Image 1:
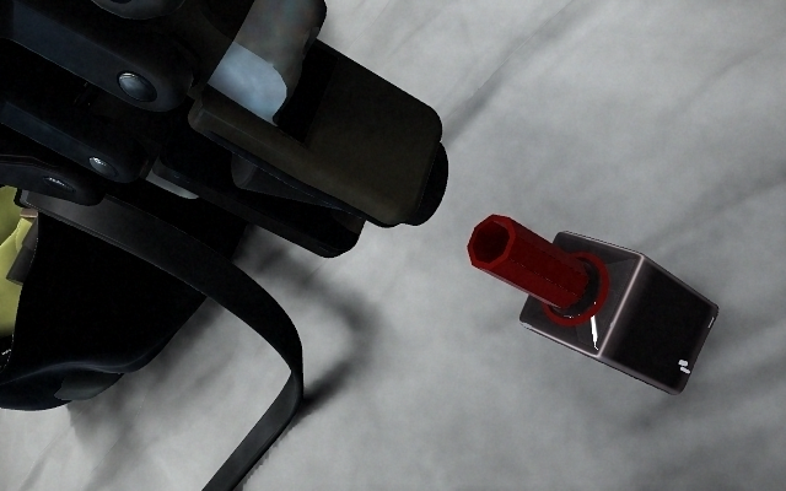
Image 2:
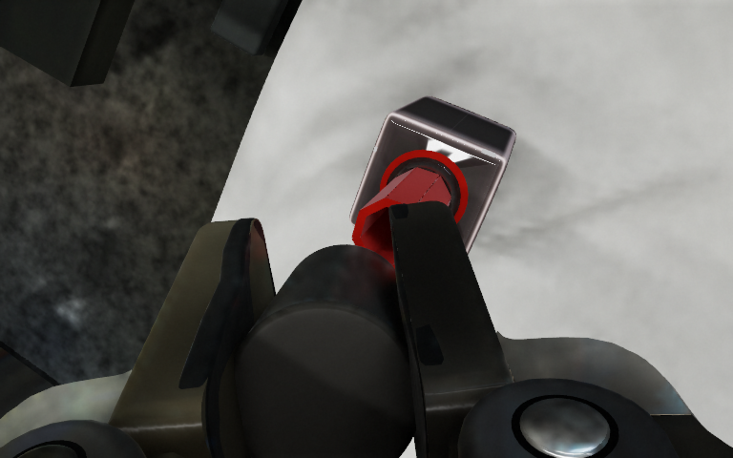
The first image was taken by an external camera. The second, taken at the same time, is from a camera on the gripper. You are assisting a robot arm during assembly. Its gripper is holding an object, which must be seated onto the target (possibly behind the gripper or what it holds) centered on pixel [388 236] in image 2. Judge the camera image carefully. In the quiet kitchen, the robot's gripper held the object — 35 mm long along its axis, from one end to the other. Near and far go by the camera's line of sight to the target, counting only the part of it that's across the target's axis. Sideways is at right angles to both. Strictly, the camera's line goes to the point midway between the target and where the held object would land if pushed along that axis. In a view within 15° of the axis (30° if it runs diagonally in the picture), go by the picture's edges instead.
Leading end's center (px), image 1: (423,182)
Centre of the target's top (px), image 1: (490,241)
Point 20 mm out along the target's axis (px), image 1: (425,205)
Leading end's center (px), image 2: (345,306)
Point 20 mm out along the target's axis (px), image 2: (359,276)
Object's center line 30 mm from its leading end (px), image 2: (327,380)
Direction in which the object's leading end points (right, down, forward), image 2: [0.02, -0.12, 0.99]
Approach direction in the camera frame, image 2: [0.23, -0.26, 0.94]
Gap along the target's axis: 22.8 mm
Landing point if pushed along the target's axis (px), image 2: (381,256)
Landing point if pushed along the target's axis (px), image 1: (497,225)
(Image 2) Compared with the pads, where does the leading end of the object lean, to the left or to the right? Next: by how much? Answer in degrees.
Right, 2 degrees
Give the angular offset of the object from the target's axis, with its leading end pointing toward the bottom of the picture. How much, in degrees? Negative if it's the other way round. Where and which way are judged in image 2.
9
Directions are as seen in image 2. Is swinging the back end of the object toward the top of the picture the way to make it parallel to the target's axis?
No
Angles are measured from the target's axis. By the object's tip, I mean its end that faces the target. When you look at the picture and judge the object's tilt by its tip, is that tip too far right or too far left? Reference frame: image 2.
The tip is too far left.
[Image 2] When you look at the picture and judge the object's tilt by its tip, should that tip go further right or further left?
The tip should go further right.
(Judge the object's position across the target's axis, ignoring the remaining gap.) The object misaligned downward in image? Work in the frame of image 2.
Yes
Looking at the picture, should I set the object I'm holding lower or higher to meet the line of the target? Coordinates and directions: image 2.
higher
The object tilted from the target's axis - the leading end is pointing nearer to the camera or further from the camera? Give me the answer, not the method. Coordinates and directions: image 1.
Nearer
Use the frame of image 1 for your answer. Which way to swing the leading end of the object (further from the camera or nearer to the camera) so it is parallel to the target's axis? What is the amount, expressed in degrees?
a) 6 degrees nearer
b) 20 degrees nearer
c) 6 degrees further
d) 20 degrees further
c
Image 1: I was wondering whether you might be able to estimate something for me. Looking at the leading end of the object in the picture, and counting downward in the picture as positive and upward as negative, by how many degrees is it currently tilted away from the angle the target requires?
-13°
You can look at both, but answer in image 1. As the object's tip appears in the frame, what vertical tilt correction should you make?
Tip tilted down
